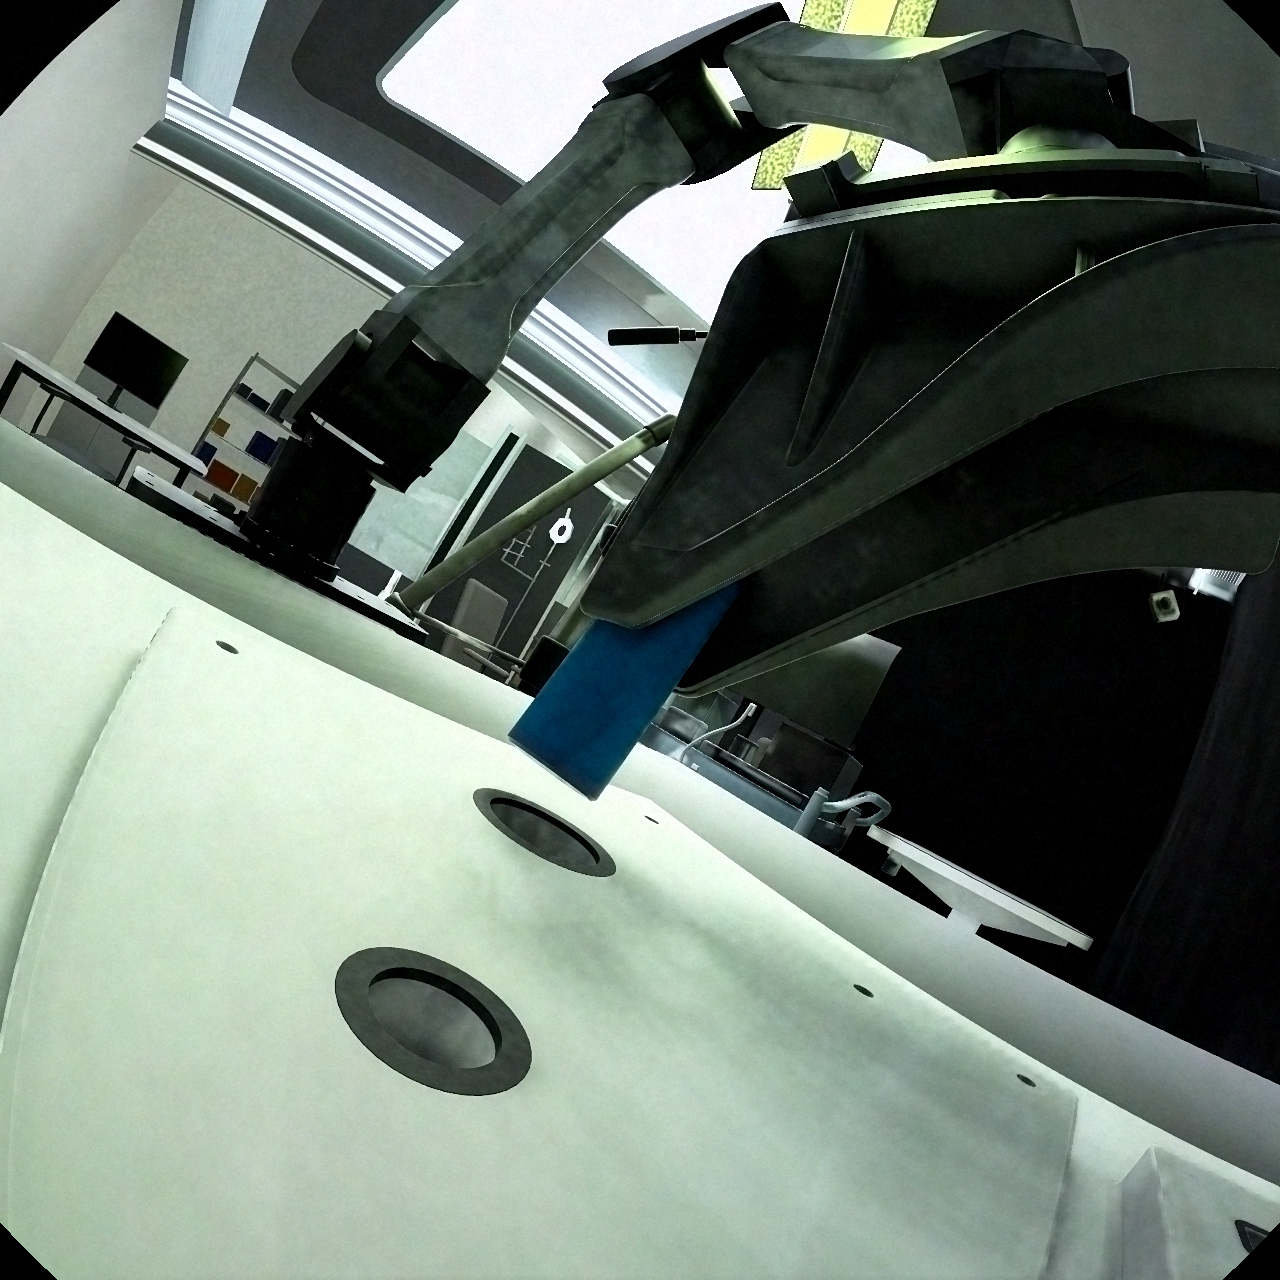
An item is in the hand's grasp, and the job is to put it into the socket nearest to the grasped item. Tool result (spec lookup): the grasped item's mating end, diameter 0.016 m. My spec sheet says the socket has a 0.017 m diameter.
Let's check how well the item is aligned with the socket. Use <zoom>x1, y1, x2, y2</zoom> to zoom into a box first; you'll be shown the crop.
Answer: <zoom>260, 540, 740, 1020</zoom>
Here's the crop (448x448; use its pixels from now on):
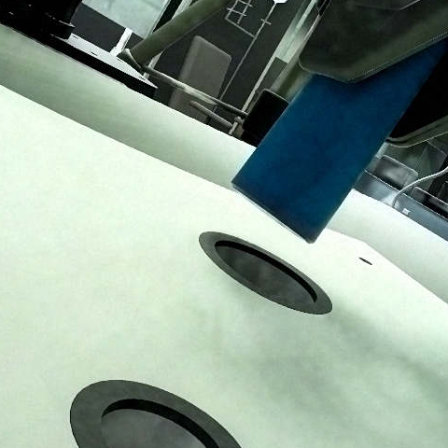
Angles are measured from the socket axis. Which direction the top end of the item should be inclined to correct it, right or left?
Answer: It should be inclined to the left.
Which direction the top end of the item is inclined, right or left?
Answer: It is inclined to the right.
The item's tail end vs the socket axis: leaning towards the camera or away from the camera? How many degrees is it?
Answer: 13° away
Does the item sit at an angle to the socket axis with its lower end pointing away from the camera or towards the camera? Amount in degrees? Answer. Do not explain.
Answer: 13° towards
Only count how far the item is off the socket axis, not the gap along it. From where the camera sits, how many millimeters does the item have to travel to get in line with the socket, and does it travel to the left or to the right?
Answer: 3.6 mm, to the right
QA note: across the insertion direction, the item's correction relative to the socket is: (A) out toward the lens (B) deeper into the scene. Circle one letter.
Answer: A
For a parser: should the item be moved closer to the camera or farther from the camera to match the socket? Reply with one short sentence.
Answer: It should be moved closer to the camera.
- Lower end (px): [270, 215]
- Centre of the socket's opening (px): [266, 271]
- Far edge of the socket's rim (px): [272, 257]
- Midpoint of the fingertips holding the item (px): [355, 110]
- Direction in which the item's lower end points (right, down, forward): [-0.57, 0.77, -0.30]
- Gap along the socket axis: 6.7 mm
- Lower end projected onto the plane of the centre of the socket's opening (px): [250, 251]
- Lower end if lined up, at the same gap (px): [287, 233]
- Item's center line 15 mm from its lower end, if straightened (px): [317, 132]
